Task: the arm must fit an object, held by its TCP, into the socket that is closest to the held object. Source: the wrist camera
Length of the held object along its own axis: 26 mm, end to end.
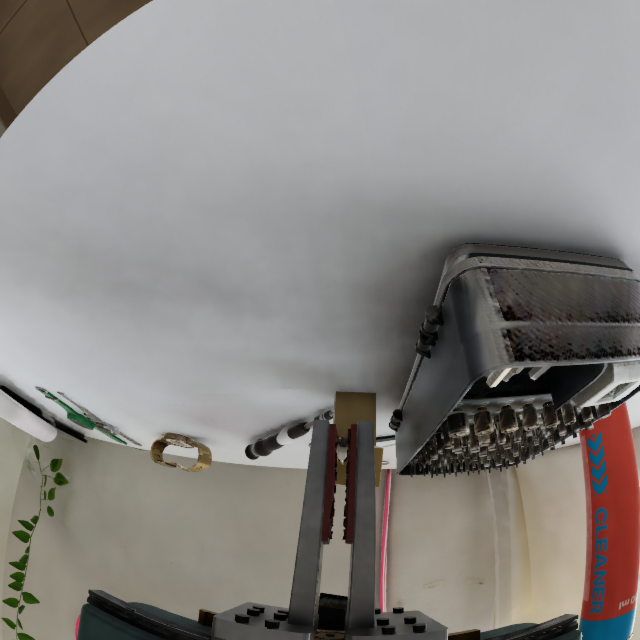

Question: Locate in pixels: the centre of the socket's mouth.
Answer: (342, 459)
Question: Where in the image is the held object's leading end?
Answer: (341, 461)
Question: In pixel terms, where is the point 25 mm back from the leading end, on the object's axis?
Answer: (343, 442)
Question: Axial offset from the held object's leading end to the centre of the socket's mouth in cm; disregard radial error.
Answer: Can't tell exactly from nearly end-on: roughly 0.70 to 2.30 cm. A look from the side would help.
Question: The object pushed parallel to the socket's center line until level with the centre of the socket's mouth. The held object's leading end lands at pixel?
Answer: (341, 458)
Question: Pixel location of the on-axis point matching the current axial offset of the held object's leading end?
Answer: (342, 462)
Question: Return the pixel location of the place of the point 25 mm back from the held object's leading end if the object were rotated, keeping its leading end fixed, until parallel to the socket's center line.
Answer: (341, 466)
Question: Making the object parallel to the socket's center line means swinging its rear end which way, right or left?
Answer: Left
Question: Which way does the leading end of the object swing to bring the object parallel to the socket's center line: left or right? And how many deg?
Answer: Right, 2°
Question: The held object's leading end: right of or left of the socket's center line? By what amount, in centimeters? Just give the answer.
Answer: Left, 0.07 cm
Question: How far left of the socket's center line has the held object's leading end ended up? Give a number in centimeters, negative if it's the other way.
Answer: 0.07
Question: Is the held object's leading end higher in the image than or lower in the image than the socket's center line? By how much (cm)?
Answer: Higher, 0.04 cm
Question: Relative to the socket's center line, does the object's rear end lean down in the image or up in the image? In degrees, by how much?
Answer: Up, 21°
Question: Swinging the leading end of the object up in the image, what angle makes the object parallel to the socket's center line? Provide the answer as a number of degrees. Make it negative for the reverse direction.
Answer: 21
